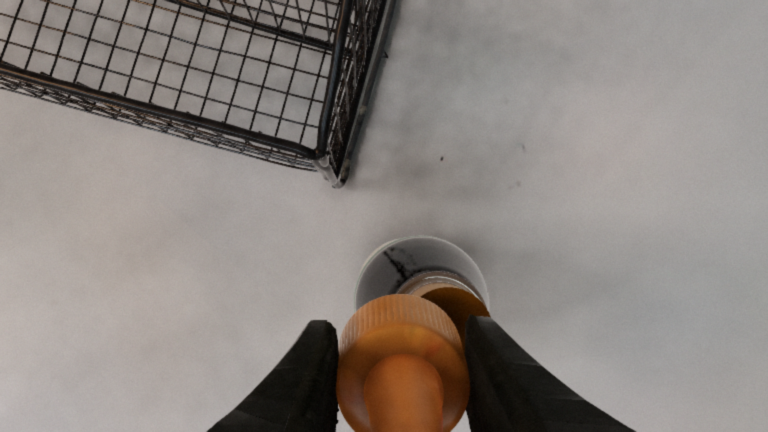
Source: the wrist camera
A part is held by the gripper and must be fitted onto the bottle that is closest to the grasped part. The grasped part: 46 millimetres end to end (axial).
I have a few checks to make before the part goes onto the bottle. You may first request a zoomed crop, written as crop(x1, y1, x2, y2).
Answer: crop(190, 112, 510, 432)
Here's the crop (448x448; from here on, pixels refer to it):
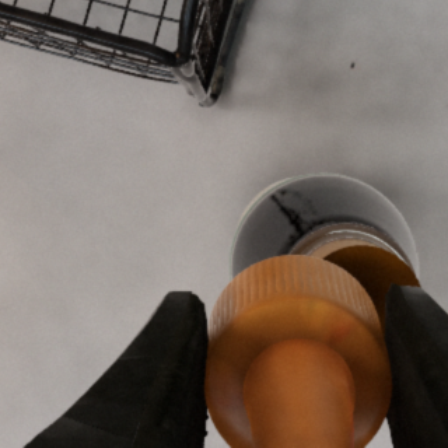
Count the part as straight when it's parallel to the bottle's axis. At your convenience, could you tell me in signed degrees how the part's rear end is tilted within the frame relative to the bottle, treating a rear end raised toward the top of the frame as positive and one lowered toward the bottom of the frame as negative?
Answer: -11.5°
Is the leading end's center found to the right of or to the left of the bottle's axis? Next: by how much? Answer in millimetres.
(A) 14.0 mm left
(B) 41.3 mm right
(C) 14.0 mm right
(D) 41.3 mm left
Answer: A
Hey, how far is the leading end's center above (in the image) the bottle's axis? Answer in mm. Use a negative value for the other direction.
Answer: -3.2
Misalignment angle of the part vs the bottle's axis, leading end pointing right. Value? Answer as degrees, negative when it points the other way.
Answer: +1.3
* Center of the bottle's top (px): (361, 309)
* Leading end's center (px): (293, 336)
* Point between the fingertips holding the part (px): (295, 335)
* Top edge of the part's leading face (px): (294, 253)
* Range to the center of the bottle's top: 14.1 cm
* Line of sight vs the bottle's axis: 13.5°
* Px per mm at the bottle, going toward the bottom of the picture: 5.1
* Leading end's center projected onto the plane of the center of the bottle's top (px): (290, 326)
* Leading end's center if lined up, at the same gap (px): (369, 318)
